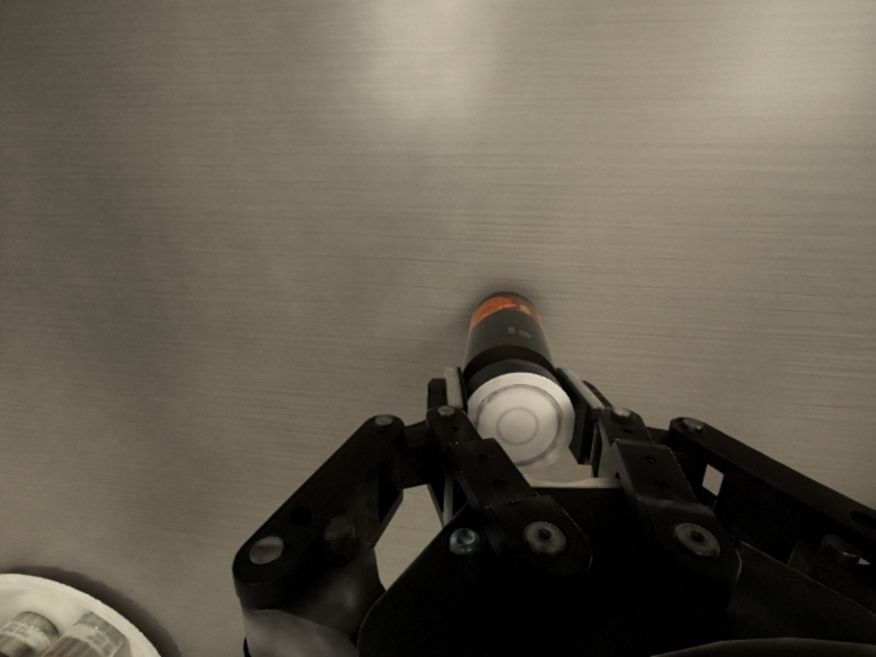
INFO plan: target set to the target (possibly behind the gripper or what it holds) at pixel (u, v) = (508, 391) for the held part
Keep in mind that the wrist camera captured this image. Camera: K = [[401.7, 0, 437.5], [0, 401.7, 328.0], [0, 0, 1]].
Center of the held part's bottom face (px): (511, 409)
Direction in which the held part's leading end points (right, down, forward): [-0.01, -0.28, 0.96]
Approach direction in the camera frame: [0.14, -0.34, 0.93]
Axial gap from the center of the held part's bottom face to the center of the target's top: 9.8 mm
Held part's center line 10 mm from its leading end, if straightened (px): (512, 424)
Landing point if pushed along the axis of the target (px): (510, 396)
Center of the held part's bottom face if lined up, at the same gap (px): (509, 404)
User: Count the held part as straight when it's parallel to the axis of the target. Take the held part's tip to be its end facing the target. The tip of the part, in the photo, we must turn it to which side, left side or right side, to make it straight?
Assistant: right
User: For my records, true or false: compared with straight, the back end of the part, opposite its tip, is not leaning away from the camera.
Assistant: True
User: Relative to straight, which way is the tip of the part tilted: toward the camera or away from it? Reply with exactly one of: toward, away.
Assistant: away
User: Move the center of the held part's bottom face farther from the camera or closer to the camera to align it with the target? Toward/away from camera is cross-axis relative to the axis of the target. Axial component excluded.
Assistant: Closer
